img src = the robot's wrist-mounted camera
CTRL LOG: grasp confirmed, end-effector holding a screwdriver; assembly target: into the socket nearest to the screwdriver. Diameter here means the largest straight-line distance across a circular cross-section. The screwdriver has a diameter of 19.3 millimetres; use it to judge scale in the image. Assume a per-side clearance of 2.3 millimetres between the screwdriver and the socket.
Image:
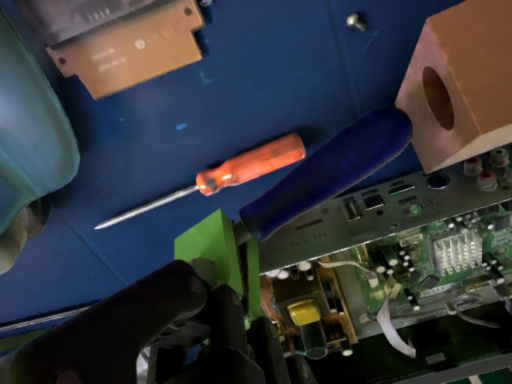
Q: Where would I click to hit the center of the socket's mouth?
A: (437, 98)
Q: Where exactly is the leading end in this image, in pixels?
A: (406, 117)
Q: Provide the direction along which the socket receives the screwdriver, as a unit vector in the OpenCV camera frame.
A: [0.92, -0.36, -0.17]
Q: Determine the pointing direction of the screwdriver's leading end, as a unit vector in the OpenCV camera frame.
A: [0.81, -0.57, -0.15]
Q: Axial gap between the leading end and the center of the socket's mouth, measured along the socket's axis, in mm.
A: 12.0 mm
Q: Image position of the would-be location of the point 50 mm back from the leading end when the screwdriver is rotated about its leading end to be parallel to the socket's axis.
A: (276, 169)
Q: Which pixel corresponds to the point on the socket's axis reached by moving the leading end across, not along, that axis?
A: (404, 112)
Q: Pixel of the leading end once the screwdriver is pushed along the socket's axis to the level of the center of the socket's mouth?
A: (439, 103)
